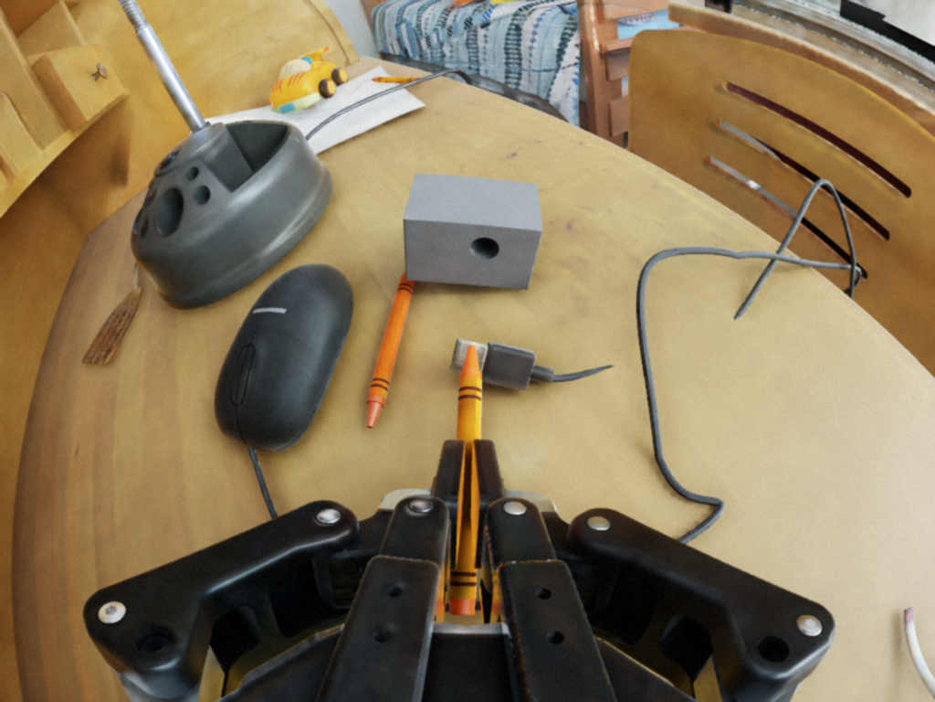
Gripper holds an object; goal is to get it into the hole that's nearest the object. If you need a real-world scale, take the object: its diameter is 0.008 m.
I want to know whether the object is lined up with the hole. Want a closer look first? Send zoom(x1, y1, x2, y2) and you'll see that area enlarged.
zoom(320, 190, 600, 470)
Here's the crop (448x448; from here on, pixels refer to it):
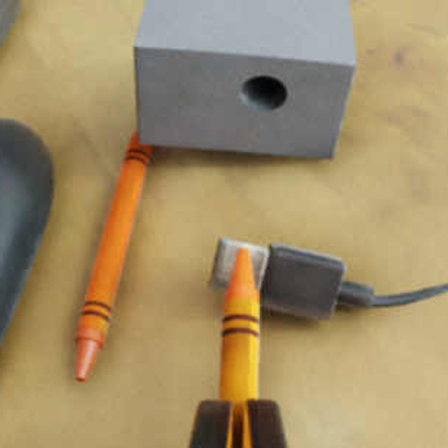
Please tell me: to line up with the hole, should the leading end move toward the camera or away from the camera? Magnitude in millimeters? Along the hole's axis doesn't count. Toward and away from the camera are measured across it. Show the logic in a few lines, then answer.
Leading end at (243, 249), hole at (263, 94)
Gap along the axis ≈ 50.6 mm
Pushed straight in, it lands at (250, 98)
Its miss has a component of 5.0 px away from the camera
Scale that way ≈ 2.75 px/mm
Offset = 5.0 / 2.75 = 1.8 mm
=> 1.8 mm toward
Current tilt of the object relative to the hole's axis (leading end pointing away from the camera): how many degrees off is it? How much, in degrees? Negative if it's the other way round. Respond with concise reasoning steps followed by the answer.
If it were straight, the object would be seen about 54° from end-on
It's seen about 61° from end-on
Its rear end leans 61 - 54 = 7° away from the camera, so its leading end points toward the camera
=> -7
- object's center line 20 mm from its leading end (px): (240, 331)
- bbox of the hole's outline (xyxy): [240, 75, 287, 111]
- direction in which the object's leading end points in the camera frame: [0.04, -0.88, 0.48]
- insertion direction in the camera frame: [0.05, -0.82, 0.58]
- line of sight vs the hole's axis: 41°
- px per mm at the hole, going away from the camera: 2.8
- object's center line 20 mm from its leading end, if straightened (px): (239, 326)
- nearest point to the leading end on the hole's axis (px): (258, 244)
